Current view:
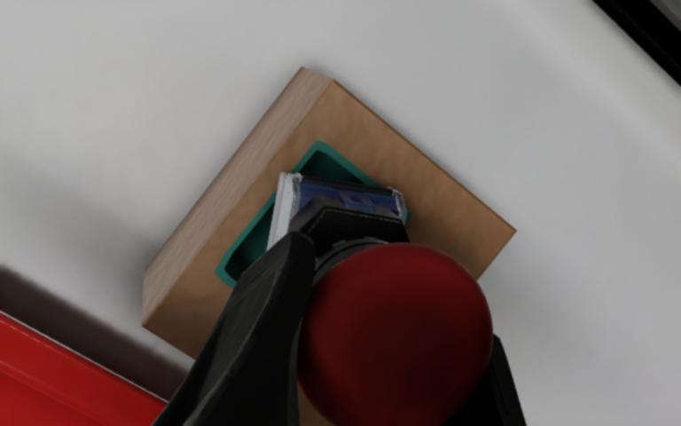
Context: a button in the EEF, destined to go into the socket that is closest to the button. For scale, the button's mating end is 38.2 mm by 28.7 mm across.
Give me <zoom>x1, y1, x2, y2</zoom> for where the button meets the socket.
<zoom>110, 30, 500, 420</zoom>
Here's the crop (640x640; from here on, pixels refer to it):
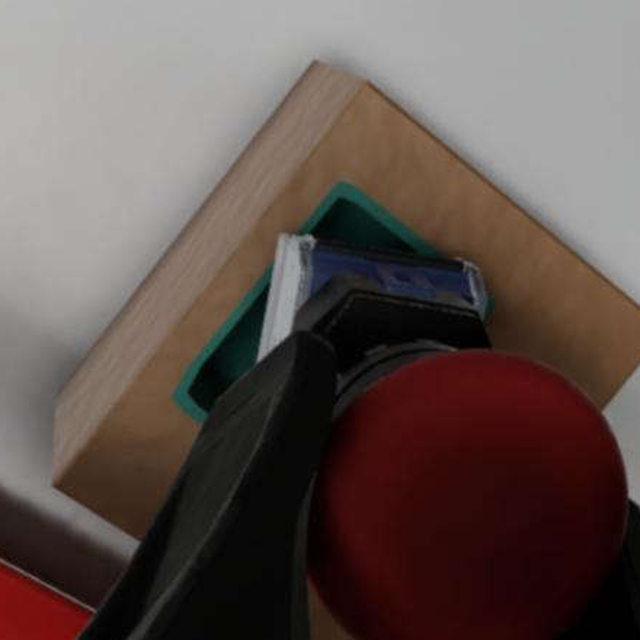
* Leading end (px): [346, 344]
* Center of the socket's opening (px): [336, 349]
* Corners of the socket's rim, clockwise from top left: [339, 190], [486, 305], [332, 499], [180, 394]
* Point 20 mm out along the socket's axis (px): [361, 386]
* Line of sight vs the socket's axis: 19.6°
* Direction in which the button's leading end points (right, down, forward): [-0.22, -0.24, 0.95]
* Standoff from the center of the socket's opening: 2.5 mm
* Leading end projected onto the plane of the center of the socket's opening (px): [343, 340]
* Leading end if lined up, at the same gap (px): [338, 353]
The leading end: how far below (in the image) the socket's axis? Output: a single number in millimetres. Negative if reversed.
-1.4
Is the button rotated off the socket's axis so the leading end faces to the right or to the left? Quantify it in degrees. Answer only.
0.0°
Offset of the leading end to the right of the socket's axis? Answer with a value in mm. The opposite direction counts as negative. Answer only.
+1.2
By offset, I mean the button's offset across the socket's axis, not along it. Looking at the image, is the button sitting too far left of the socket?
No
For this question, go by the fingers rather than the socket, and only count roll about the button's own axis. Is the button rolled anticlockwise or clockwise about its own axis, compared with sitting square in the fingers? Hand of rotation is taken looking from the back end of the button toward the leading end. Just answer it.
Anticlockwise
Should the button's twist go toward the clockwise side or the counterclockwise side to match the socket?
clockwise
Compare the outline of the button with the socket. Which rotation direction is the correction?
Clockwise
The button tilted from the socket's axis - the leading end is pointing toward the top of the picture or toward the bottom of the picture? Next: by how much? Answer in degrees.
Down, 0.1°
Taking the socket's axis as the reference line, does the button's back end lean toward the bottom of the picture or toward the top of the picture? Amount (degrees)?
Up, 0.1°
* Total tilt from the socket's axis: 0.2°
